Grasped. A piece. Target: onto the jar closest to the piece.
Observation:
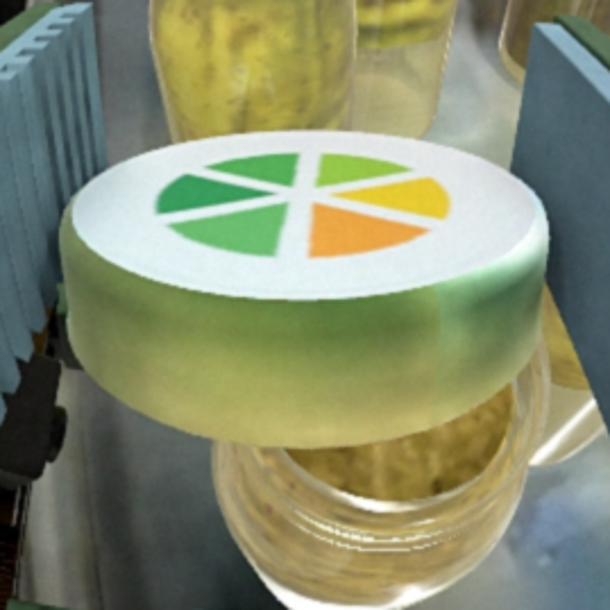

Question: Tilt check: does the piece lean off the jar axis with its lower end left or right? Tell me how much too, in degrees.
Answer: 5° right
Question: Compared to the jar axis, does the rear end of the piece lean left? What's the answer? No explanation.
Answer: yes
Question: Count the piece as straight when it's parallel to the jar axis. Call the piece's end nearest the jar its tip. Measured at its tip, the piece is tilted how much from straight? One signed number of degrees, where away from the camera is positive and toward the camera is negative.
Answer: -33°
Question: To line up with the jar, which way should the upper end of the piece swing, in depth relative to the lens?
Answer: Toward the lens
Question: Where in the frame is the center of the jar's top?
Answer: (396, 362)
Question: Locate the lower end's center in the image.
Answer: (304, 298)
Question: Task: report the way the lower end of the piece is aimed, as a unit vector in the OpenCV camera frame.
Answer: [0.01, 0.96, 0.28]
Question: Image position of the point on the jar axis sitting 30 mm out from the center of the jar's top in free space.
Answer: (429, 244)
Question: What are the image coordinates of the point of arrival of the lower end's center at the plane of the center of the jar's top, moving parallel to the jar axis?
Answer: (304, 363)
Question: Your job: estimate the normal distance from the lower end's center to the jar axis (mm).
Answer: 12.4
